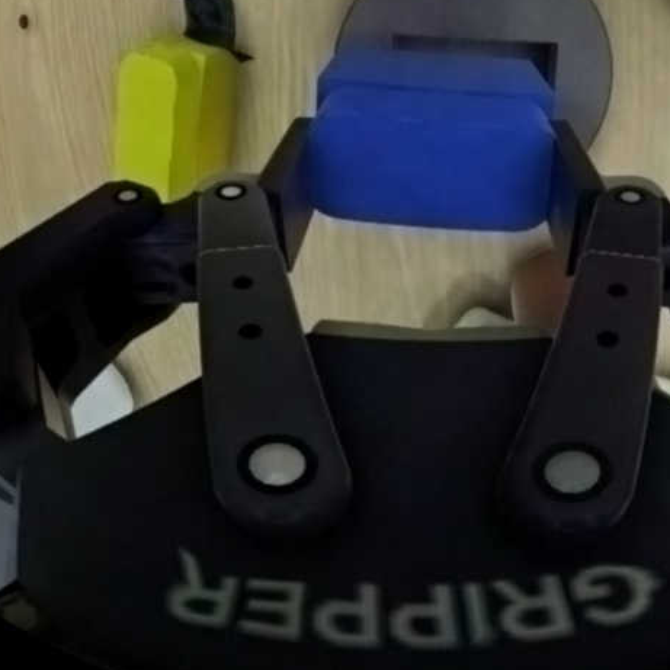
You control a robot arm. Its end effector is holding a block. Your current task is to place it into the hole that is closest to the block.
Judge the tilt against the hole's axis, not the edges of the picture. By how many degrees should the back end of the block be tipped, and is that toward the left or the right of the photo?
4°, toward the left.
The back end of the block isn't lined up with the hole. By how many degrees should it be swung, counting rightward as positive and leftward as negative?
-4°
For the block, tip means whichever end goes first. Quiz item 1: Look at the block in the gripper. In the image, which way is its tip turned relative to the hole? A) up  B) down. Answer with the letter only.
A
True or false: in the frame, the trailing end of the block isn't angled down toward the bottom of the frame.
False
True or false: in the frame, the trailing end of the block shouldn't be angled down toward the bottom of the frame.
True
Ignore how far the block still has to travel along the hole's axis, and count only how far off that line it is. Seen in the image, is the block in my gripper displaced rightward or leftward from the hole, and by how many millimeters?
Leftward, 14.0 mm
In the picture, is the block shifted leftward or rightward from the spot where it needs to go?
It's shifted leftward.
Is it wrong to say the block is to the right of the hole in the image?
Yes
